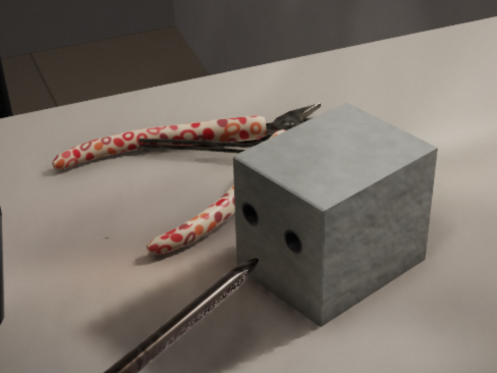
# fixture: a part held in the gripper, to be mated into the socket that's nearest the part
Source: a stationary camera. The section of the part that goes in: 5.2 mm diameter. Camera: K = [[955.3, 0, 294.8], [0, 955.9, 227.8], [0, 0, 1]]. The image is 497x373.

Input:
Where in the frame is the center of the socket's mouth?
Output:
[293, 241]

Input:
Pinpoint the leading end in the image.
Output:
[256, 259]

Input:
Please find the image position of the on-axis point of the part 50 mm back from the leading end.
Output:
[136, 360]

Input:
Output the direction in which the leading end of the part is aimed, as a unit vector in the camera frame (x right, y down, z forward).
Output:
[0.54, -0.45, 0.71]

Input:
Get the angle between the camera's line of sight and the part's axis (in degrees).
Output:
47°

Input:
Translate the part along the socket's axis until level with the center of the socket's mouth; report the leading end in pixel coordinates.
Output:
[290, 240]

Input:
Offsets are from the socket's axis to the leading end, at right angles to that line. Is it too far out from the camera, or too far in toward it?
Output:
Too far out from the camera, 0.8 mm.

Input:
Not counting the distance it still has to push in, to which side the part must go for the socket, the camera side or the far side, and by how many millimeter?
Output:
To the camera side, 0.8 mm.

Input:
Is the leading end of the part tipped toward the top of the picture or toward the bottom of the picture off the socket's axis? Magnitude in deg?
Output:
up, 8°

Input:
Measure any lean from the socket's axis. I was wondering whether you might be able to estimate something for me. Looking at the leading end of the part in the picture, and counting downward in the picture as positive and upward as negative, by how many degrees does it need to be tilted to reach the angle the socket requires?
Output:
+8°

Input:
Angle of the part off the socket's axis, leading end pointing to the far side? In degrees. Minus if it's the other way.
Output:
+12

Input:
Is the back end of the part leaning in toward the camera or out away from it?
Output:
toward

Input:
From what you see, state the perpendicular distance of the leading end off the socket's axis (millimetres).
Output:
1.0 mm
